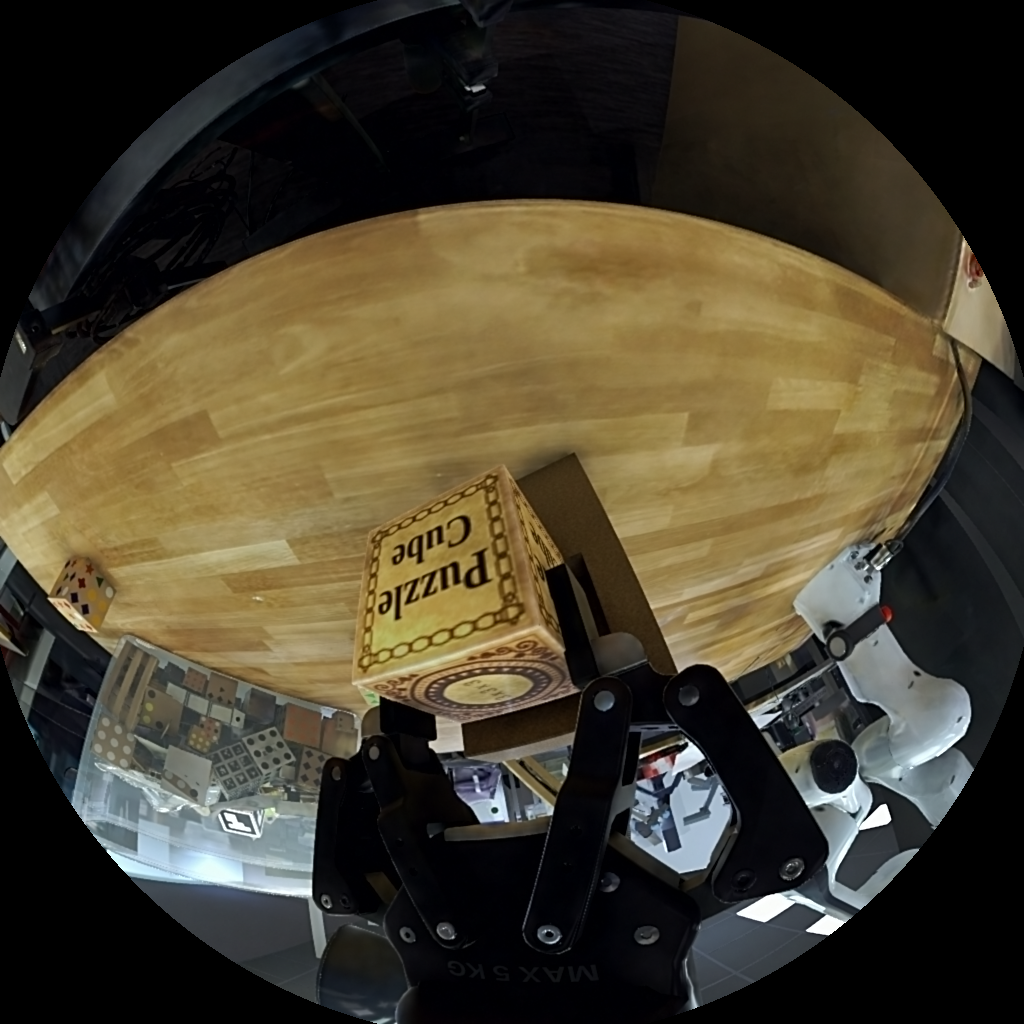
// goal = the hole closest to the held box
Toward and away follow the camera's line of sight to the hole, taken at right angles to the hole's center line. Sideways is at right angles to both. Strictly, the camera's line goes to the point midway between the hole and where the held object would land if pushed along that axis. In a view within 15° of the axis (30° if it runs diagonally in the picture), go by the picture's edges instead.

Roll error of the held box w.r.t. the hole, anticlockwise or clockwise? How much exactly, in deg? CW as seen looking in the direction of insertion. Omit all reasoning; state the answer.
0.7° clockwise

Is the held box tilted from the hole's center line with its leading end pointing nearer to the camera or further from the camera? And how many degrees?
0.8° further

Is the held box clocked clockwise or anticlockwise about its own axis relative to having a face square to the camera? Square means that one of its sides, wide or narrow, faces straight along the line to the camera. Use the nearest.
clockwise
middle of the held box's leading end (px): (513, 638)
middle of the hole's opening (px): (536, 633)
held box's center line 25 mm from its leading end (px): (483, 613)
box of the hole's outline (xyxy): [470, 551, 625, 719]
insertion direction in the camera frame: [0.44, 0.62, 0.65]

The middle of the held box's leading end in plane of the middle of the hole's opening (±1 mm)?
no
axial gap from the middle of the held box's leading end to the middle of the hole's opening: 11 mm
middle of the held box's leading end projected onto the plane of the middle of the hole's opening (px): (524, 647)
